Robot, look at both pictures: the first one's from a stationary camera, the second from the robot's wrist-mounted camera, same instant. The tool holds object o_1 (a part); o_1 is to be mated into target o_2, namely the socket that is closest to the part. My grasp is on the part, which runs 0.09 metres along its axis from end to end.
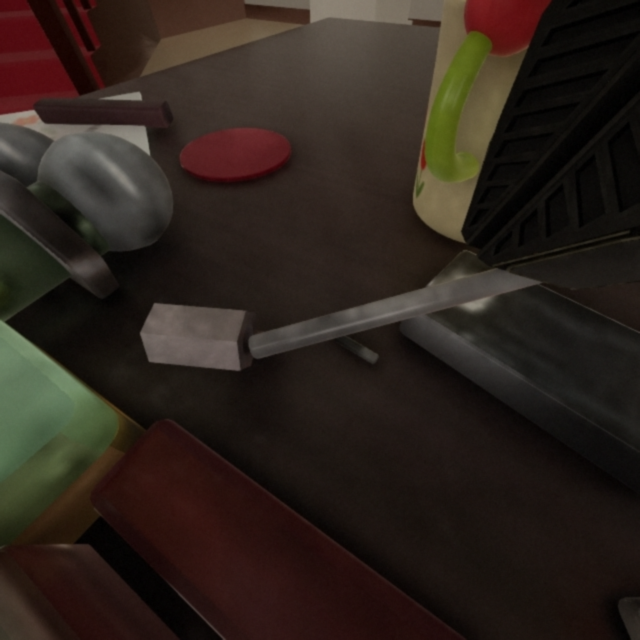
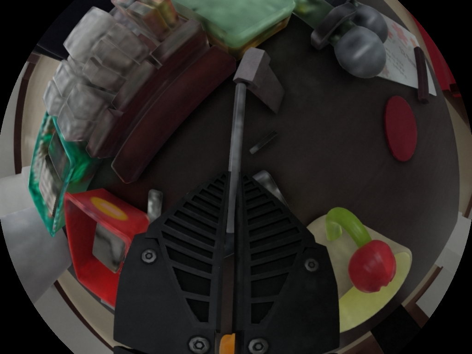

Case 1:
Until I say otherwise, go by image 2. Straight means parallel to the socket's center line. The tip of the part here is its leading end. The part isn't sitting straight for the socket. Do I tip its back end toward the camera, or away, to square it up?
Away
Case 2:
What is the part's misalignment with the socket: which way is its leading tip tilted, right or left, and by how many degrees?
Left, 14 degrees
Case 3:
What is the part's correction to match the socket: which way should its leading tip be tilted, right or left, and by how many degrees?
Right, 14 degrees
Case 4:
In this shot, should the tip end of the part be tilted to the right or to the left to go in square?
It should be tilted to the right.
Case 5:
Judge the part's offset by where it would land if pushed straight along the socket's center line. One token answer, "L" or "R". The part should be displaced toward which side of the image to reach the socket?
R
